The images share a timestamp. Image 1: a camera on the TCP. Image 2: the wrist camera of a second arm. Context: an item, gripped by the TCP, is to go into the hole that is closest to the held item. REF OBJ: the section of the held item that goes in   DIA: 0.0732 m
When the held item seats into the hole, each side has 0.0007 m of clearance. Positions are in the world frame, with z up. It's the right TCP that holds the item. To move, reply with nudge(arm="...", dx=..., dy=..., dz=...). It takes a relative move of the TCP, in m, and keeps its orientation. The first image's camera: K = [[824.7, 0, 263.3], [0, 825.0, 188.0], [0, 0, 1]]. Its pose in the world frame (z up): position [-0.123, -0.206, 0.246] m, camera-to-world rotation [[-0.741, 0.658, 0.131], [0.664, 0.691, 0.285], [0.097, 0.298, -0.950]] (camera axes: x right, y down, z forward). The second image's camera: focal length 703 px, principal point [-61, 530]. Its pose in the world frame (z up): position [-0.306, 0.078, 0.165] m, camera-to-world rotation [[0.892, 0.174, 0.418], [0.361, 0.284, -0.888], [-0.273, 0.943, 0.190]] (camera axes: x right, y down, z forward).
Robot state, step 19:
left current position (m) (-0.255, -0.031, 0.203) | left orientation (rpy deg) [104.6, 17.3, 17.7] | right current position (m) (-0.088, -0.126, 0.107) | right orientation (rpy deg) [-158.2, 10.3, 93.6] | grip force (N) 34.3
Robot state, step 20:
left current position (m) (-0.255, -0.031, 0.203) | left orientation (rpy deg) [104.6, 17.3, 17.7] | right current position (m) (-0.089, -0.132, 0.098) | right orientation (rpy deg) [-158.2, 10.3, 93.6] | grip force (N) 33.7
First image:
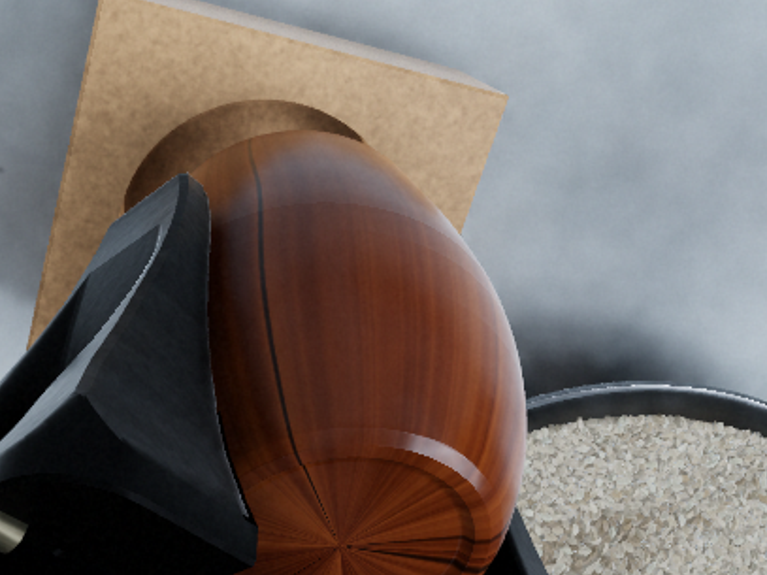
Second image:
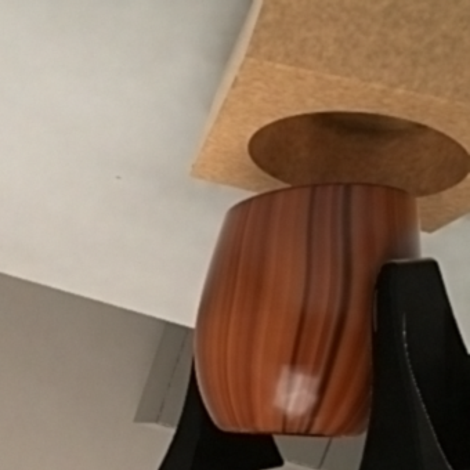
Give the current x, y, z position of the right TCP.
(-0.089, -0.132, 0.098)
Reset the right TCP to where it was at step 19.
nudge(arm="right", dx=0.001, dy=0.006, dz=0.009)
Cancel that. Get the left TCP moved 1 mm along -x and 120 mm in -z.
nudge(arm="left", dx=-0.001, dy=0.000, dz=-0.120)
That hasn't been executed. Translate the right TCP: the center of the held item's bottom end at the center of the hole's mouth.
nudge(arm="right", dx=0.008, dy=0.000, dz=-0.021)
